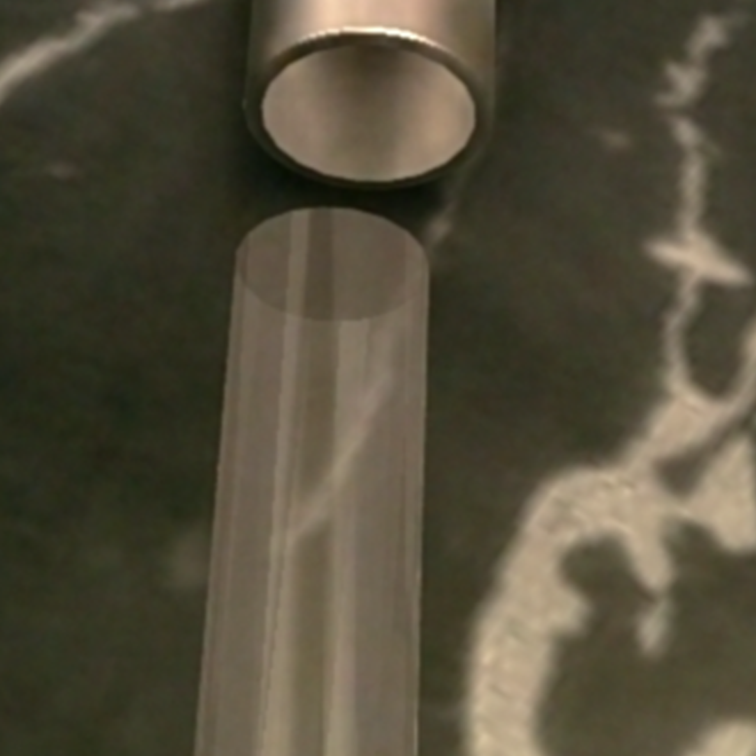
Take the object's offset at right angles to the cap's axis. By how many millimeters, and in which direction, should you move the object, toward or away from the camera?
2 mm toward the camera
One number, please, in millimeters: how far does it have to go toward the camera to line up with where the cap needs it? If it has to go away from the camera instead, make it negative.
+2 mm
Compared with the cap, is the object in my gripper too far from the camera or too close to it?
It's too far from the camera.
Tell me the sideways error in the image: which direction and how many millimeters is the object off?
Left, 2 mm
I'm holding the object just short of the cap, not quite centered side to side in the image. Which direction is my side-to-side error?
Leftward.
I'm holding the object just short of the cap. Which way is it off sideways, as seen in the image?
Left.
